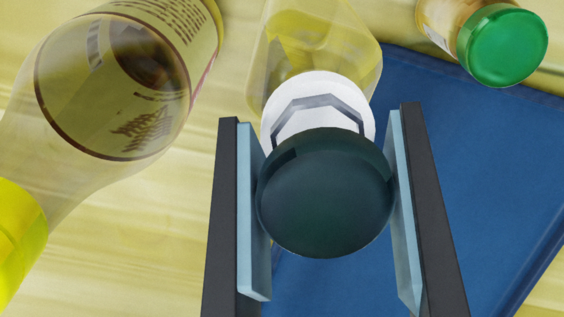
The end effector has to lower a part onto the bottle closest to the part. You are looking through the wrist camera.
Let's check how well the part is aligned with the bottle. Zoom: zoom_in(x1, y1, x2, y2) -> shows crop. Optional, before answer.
zoom_in(210, 67, 460, 317)
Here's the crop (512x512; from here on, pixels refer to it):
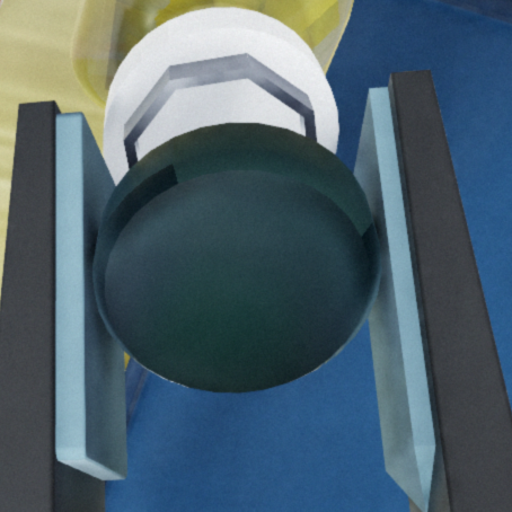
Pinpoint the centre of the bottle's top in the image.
(223, 161)
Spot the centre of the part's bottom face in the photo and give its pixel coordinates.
(234, 246)
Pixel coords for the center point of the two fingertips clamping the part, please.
(227, 147)
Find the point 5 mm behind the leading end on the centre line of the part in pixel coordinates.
(234, 269)
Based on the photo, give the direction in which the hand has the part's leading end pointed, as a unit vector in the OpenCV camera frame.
[0.07, -0.45, 0.89]
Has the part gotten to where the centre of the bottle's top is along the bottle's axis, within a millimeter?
no
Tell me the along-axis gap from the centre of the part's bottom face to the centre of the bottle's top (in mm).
19.0 mm
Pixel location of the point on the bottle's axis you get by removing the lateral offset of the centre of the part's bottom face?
(233, 232)
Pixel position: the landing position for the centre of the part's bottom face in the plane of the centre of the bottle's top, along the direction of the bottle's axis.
(223, 174)
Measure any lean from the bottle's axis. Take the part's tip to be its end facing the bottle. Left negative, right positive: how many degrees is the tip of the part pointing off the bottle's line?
3°
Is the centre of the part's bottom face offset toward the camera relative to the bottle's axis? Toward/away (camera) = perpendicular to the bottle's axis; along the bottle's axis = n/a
no
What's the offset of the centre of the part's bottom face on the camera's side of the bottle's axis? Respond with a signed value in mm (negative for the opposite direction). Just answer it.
-1.9
